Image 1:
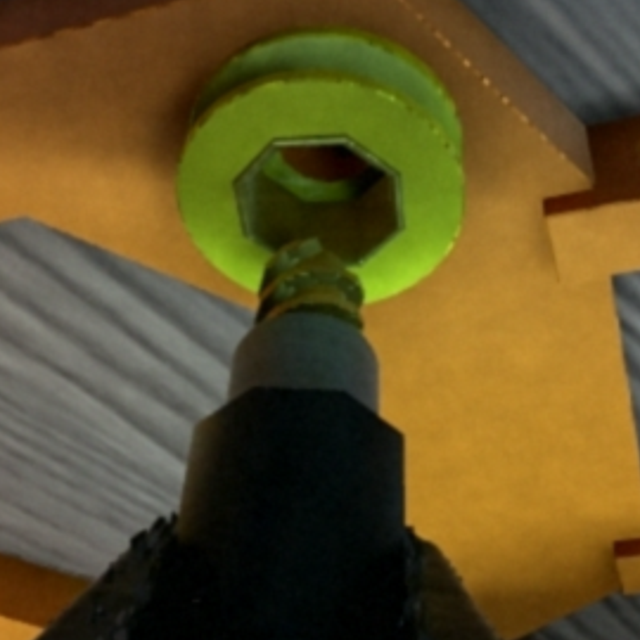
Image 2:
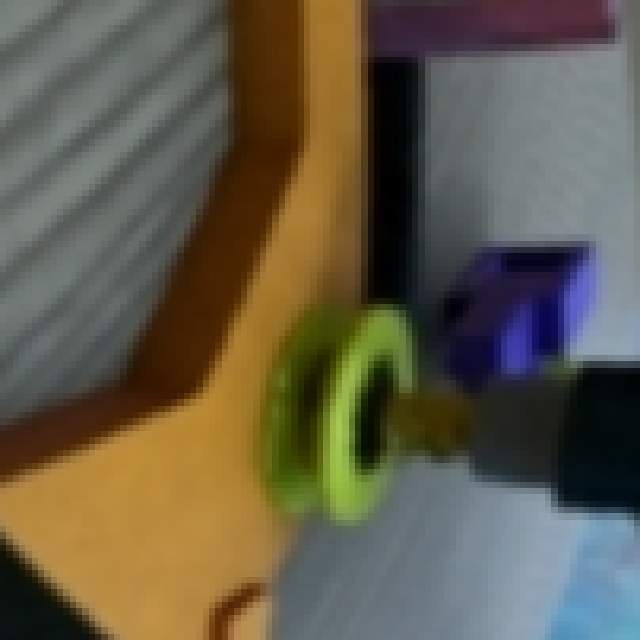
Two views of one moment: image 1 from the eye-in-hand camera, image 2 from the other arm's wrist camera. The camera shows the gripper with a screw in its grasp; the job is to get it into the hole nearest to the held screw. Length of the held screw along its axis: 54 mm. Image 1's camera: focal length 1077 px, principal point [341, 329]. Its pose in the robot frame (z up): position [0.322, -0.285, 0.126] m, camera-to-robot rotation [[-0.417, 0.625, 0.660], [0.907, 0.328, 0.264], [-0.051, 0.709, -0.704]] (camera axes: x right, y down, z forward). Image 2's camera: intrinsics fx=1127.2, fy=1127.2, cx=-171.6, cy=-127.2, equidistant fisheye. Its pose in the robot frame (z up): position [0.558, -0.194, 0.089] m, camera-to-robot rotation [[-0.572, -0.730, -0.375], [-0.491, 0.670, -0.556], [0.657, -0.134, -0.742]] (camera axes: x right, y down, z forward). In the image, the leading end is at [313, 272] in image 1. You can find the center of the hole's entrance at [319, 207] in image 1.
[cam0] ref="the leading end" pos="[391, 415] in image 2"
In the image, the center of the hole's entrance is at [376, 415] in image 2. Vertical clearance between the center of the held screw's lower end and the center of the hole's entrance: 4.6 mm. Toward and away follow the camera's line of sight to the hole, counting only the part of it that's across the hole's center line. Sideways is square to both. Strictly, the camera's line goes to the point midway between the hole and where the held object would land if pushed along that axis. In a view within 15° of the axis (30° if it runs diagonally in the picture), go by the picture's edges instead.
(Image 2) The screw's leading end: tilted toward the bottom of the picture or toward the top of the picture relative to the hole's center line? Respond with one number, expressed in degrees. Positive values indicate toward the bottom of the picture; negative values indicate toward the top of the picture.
-1
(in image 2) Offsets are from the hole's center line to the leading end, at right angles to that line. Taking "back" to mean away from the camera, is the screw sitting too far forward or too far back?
too far forward
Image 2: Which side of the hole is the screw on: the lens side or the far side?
the lens side
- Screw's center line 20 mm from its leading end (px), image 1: [303, 397]
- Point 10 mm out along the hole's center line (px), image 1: [313, 264]
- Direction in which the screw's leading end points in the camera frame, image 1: [0.03, -0.70, 0.71]
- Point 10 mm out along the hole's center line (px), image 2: [437, 421]
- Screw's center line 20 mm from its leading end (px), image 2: [520, 429]
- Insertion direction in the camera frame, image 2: [-0.66, 0.13, 0.74]
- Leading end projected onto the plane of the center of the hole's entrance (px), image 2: [363, 412]
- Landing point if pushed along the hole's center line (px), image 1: [315, 246]
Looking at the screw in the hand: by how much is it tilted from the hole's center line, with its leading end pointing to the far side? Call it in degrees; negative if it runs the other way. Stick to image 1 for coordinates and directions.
1
